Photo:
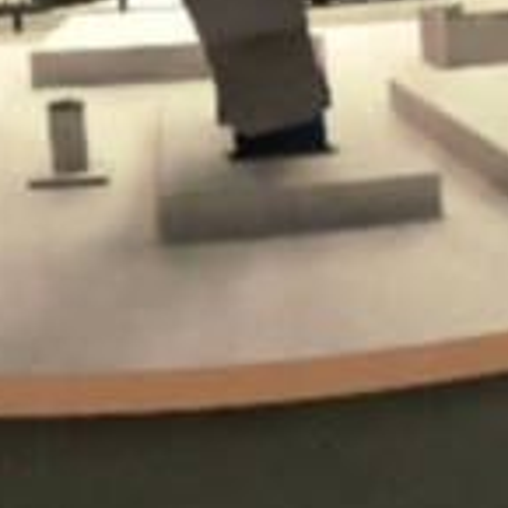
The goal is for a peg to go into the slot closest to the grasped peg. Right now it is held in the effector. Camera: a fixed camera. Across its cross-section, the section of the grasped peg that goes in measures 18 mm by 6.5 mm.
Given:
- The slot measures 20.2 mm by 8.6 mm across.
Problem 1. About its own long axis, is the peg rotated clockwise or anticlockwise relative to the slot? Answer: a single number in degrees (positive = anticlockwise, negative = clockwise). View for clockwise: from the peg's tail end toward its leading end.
-3
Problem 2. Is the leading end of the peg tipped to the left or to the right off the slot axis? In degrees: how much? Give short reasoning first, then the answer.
Leading end at [281, 146]
10 mm back along its center line: [276, 99]
If it were straight, that would be at [278, 96]
The difference has a component of 2.1 px to the left
At about 5.15 px/mm, that's 2.1 / 5.15 = 0.4 mm
Its tail end leans asin(0.4 / 10) = 2° that way, so its leading end points to the right
=> Right, 2°
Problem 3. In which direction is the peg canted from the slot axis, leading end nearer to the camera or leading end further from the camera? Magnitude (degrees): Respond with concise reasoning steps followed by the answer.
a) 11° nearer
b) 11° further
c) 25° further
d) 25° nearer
If it were straight, the peg would be seen about 77° from end-on
It's seen about 66° from end-on
Its tail end leans 77 - 66 = 11° nearer to the camera, so its leading end points further from the camera
=> b
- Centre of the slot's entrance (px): [281, 152]
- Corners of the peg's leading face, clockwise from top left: [235, 145], [323, 134], [328, 147], [236, 158]
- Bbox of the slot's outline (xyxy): [228, 144, 335, 161]
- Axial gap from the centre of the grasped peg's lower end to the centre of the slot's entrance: 1.2 mm
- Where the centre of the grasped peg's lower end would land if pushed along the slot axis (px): [281, 152]
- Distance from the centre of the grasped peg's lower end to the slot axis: 0.3 mm
